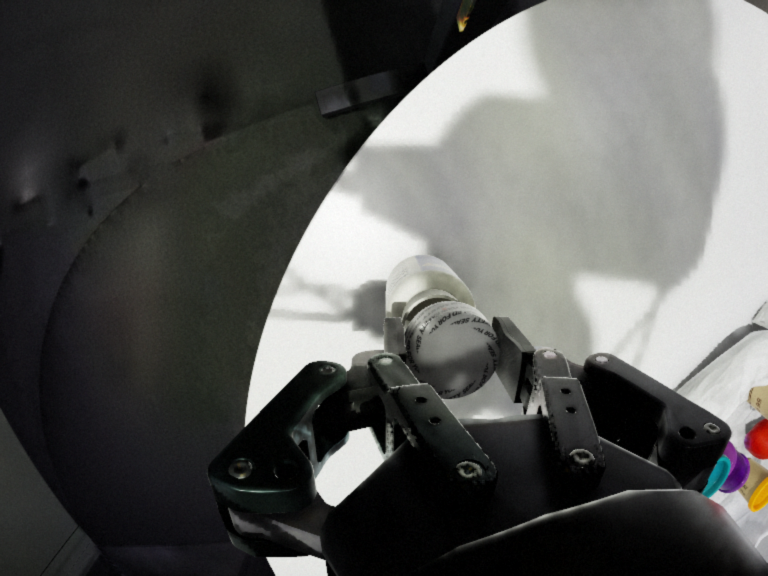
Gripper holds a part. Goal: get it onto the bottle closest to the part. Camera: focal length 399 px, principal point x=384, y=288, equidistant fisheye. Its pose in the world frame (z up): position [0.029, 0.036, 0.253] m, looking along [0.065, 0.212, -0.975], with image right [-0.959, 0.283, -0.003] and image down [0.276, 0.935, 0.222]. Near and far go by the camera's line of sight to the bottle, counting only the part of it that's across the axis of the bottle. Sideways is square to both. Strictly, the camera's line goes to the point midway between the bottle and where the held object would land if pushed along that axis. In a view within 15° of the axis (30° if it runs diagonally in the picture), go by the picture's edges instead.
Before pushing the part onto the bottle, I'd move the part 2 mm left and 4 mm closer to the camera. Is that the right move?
Not yet. Swing the part's back end 4 degrees closer to the camera, pivoting on its leading end. Then make that move, and push it straight on.
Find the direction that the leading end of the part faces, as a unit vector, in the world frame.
[0.01, -0.07, -1.00]
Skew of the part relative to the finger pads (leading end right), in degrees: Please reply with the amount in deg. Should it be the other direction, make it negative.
0
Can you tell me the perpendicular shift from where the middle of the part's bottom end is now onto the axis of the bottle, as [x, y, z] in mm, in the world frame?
[2.6, -3.6, 0.0]
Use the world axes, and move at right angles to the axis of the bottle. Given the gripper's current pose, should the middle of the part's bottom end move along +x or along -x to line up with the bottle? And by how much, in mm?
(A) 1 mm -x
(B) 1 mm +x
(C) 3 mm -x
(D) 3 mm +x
D
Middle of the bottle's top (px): x=436, y=330
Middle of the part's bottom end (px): x=446, y=340
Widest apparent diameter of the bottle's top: 72 px
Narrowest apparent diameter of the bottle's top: 67 px
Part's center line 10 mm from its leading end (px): x=450, y=350
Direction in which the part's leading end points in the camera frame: [-0.02, -0.29, 0.96]
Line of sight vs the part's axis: 26 degrees
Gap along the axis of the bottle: 7 mm
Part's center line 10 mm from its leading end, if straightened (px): x=449, y=348
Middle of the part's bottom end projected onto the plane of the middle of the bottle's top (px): x=444, y=335
